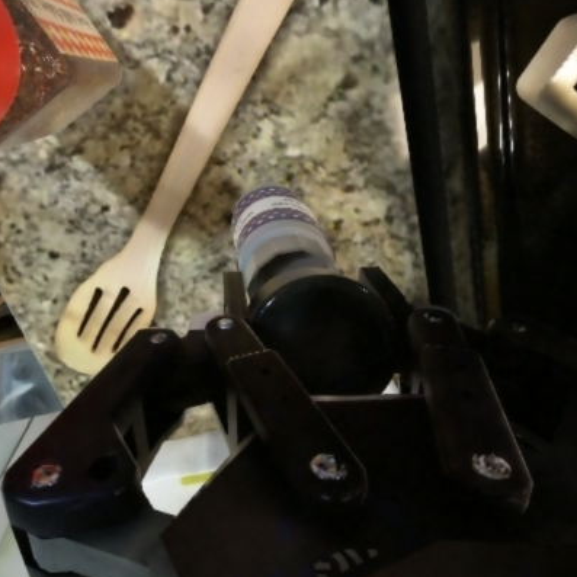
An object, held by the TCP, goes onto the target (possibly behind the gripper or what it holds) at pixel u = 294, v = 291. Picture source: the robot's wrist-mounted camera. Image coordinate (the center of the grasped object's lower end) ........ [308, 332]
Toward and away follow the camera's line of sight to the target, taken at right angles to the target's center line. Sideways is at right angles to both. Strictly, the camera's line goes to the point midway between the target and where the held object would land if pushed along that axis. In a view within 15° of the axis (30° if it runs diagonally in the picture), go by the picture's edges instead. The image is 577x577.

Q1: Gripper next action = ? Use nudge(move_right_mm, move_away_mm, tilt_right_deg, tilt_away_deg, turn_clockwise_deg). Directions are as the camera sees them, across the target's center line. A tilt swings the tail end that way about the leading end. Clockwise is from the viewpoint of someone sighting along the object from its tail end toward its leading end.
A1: nudge(0.4, 2.7, -6, 14, 0)

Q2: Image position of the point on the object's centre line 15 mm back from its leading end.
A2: [318, 345]

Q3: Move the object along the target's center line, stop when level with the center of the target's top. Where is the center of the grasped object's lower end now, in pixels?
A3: [291, 286]

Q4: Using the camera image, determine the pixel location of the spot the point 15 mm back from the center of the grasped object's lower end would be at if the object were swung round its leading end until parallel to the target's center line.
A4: [317, 356]
